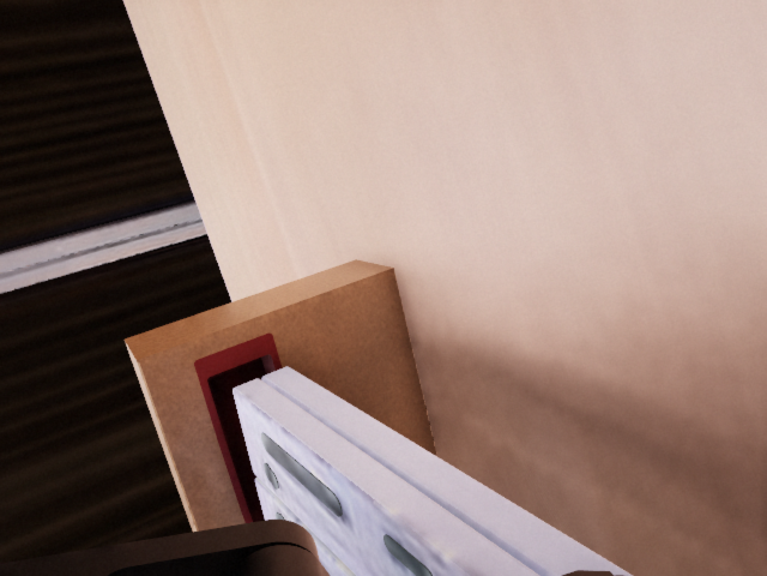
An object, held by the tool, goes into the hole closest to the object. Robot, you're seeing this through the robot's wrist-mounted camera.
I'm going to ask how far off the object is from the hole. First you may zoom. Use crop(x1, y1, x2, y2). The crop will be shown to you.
crop(140, 226, 490, 576)
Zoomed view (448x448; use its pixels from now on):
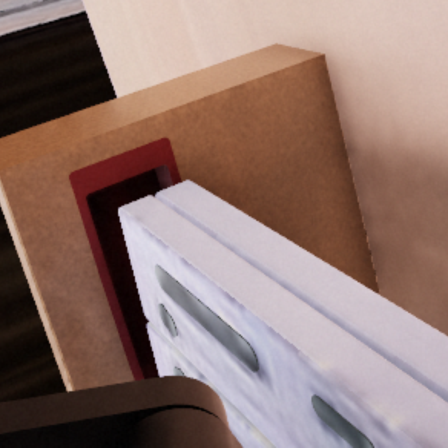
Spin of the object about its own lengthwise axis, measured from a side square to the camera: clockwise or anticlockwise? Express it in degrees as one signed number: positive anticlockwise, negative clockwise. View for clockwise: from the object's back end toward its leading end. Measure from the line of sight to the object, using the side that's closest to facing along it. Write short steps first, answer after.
Across its leading end, its midline runs from (142, 314) to (211, 281)
Square to the camera, that would run from (151, 328) to (203, 267)
So it's rolled about 29° clockwise
Answer: -29
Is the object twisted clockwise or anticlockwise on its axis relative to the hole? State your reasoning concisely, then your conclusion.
Across its leading end, its midline runs from (142, 314) to (211, 281)
Matched to the hole, that would run from (142, 316) to (210, 280)
So it's rolled about 2° clockwise
Answer: Clockwise
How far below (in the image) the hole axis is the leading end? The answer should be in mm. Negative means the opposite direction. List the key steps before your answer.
Leading end at (177, 297), hole at (160, 288)
Gap along the axis ≈ 5.0 mm
Pushed straight in, it lands at (171, 290)
Its miss has a component of 4.0 px toward the bottom of the picture
Scale that way ≈ 3.68 px/mm
Offset = 4.0 / 3.68 = 1.1 mm
Answer: 1.1
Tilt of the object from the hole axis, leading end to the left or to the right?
Left
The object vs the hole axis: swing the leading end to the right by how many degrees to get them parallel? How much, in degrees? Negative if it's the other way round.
7
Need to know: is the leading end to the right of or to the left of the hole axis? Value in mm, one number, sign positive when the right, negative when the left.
2.9
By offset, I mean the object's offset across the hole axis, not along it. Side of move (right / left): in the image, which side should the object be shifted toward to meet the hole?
Left
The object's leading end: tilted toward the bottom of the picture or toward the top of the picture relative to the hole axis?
Up
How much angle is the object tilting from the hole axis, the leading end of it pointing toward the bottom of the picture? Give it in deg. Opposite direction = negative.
-3
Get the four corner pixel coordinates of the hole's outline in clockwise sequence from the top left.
(83, 195), (166, 163), (228, 371), (153, 410)
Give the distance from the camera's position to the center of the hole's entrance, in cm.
22.4 cm
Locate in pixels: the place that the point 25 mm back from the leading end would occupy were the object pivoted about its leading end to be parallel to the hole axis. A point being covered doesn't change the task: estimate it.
(213, 337)
